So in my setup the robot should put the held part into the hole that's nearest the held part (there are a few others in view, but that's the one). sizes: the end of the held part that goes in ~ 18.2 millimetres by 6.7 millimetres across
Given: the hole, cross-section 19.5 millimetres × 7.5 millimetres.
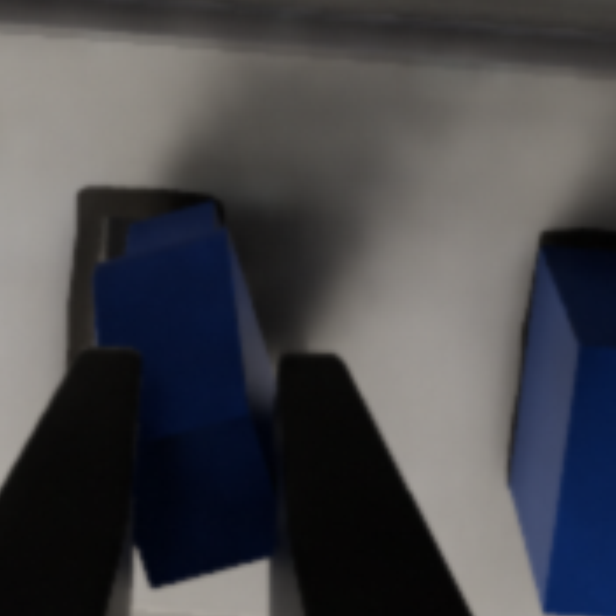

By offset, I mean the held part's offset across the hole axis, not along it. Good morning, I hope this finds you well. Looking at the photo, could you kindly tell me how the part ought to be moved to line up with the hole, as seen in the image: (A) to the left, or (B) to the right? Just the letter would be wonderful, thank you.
A

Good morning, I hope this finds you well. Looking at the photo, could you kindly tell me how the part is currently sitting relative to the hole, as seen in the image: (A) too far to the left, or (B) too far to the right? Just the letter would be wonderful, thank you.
B

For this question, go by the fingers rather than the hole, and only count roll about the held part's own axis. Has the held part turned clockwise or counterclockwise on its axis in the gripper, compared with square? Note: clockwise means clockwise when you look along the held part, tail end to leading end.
Counterclockwise

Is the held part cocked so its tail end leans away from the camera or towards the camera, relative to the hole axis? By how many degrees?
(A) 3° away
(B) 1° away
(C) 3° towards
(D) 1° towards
C

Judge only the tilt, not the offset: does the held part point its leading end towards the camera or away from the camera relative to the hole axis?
Away

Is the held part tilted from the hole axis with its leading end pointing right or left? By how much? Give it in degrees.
0°

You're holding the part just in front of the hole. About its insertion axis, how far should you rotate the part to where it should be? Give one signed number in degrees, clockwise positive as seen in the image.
+21°

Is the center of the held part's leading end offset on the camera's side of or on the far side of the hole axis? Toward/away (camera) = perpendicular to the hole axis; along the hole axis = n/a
Camera's side

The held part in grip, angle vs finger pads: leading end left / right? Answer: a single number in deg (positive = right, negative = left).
0
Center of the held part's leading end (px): [205, 320]
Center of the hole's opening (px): [140, 332]
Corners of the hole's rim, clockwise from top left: [100, 214], [196, 222], [178, 447], [85, 439]
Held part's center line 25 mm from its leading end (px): [199, 496]
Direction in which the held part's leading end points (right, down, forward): [0.00, -0.17, 0.99]
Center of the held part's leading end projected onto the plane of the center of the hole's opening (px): [206, 300]
